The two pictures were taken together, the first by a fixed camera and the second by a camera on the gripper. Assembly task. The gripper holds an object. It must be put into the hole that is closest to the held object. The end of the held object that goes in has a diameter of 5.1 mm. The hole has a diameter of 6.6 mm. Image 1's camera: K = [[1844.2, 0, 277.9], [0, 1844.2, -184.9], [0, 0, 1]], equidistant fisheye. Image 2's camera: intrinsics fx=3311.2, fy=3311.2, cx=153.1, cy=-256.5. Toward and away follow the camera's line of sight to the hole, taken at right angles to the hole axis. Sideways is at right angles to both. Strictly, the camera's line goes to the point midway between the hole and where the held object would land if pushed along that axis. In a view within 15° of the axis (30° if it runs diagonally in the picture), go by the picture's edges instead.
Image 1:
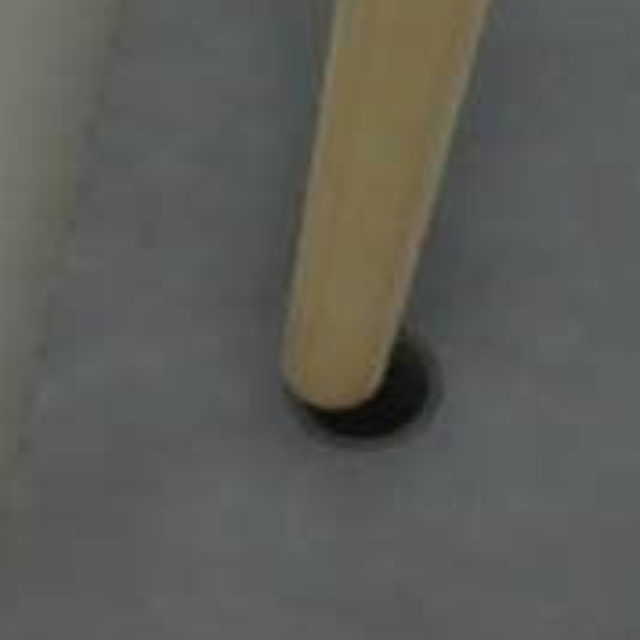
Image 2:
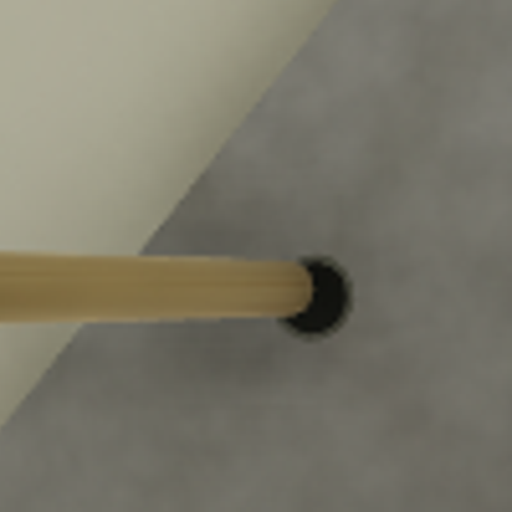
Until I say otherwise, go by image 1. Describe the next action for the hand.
Tilt the object's back end 6.2° to the left and 8.4° further from the camera, pivoting on its leading end. Move the object 2 mm to the right. Then guide it straight in.
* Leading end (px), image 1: [332, 368]
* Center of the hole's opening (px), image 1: [364, 384]
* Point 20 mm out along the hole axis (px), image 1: [360, 129]
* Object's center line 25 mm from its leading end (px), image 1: [391, 93]
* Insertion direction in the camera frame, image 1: [0.04, 0.77, 0.64]
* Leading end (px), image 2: [289, 288]
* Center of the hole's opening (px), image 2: [312, 297]
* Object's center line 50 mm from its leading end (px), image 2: [76, 288]
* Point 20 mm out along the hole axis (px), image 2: [235, 256]
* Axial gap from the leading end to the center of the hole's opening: 2 mm
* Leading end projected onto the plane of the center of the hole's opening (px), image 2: [297, 292]
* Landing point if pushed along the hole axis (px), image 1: [333, 391]
